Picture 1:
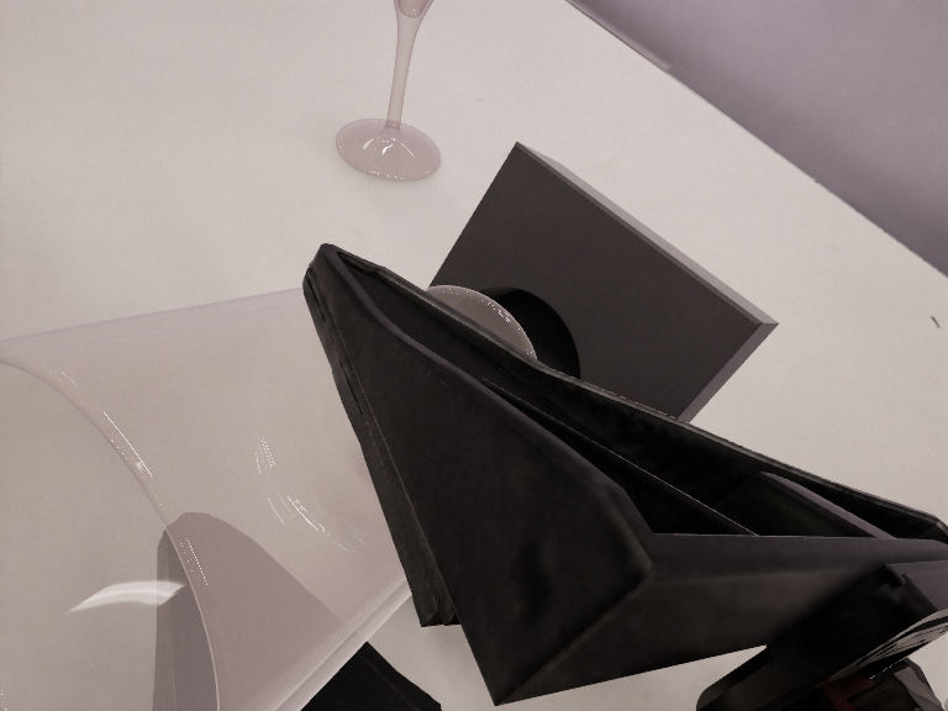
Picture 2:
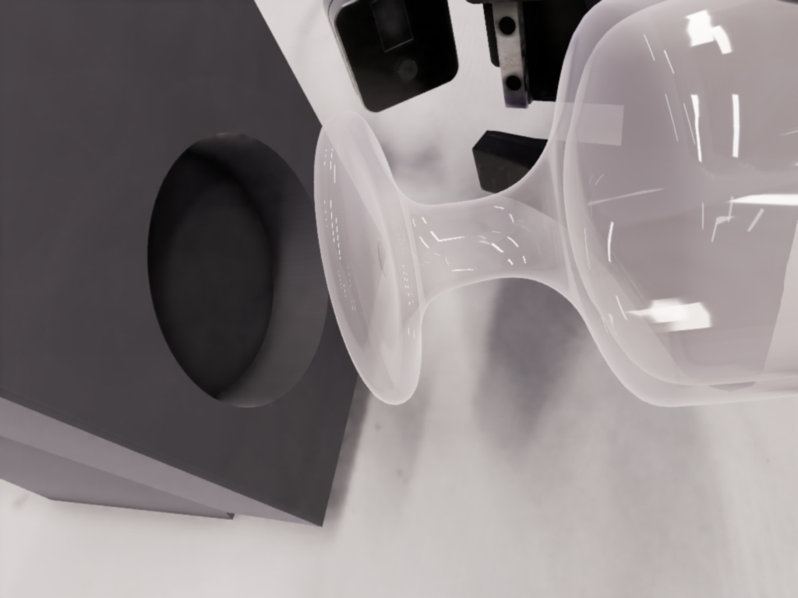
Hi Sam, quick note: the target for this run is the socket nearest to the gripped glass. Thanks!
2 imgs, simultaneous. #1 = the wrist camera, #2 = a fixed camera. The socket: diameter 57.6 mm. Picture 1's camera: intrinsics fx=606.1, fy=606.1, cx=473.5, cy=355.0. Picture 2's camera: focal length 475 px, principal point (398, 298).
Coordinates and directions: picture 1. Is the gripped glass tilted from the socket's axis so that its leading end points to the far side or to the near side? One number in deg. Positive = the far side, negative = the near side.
5
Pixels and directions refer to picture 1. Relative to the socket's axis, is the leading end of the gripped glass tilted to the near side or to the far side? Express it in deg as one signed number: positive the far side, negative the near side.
5
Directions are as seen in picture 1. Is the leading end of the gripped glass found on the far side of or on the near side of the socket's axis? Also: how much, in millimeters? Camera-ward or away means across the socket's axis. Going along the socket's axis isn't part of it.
near side, 0.4 mm
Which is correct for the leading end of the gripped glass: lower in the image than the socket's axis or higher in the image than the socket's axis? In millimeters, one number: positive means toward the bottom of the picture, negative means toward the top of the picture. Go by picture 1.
-0.1
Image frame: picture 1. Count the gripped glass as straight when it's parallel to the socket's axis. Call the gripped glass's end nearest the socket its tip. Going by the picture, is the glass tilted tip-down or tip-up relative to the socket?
tip-up
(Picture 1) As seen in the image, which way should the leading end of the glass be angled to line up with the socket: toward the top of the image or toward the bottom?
bottom
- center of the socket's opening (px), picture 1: (499, 374)
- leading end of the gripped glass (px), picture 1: (455, 379)
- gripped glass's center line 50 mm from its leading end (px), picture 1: (347, 436)
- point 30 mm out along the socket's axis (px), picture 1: (445, 381)
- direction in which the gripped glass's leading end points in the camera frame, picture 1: [0.45, -0.22, 0.87]
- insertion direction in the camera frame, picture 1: [0.56, -0.04, 0.83]
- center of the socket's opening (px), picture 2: (261, 271)
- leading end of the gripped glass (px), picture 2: (368, 261)
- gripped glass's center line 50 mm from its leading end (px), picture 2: (639, 210)
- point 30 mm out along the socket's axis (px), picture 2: (388, 261)
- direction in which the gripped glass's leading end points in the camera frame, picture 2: [-0.97, 0.16, 0.20]
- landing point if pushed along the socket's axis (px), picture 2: (260, 269)
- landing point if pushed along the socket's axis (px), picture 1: (500, 373)
